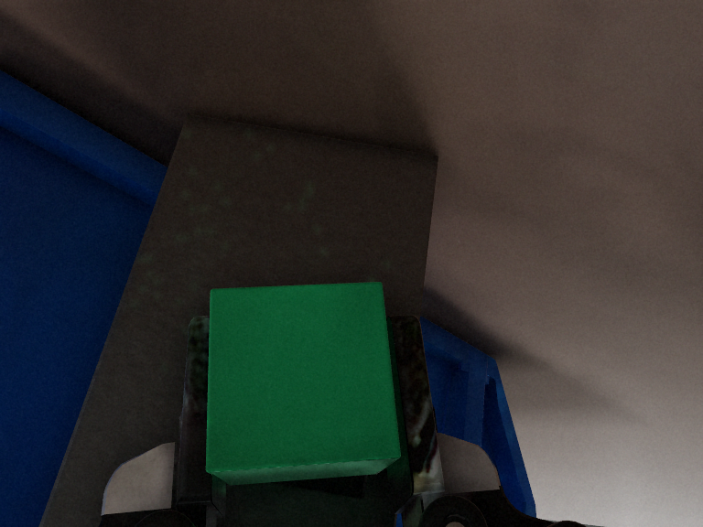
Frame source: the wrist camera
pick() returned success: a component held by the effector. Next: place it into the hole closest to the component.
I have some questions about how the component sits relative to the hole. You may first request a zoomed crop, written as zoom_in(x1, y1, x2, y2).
zoom_in(120, 217, 430, 527)
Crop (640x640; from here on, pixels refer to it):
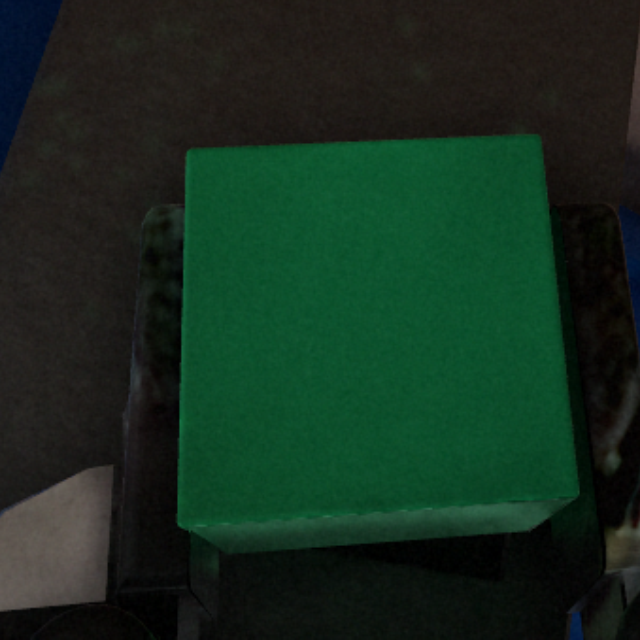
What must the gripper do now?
Twist the component 14° clockwise, as seen from its rear end. Then slide it straight in.
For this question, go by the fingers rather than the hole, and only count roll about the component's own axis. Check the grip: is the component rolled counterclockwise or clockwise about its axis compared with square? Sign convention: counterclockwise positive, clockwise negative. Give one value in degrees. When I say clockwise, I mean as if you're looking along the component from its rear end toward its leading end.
1
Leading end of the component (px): [374, 387]
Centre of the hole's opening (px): [372, 387]
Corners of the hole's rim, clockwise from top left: [254, 213], [548, 264], [504, 582], [175, 524]
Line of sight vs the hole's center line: 11°
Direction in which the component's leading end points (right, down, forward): [-0.08, 0.42, 0.91]
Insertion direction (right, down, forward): [-0.06, 0.42, 0.90]
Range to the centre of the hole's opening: 14.8 cm
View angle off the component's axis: 11°
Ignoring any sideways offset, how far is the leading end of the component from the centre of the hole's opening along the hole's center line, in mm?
Hard to tell when looking along the axis: about 0 to 14 mm. A side view would settle it.
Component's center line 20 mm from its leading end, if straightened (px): [370, 348]
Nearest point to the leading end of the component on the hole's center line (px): [372, 386]
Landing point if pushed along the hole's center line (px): [374, 387]
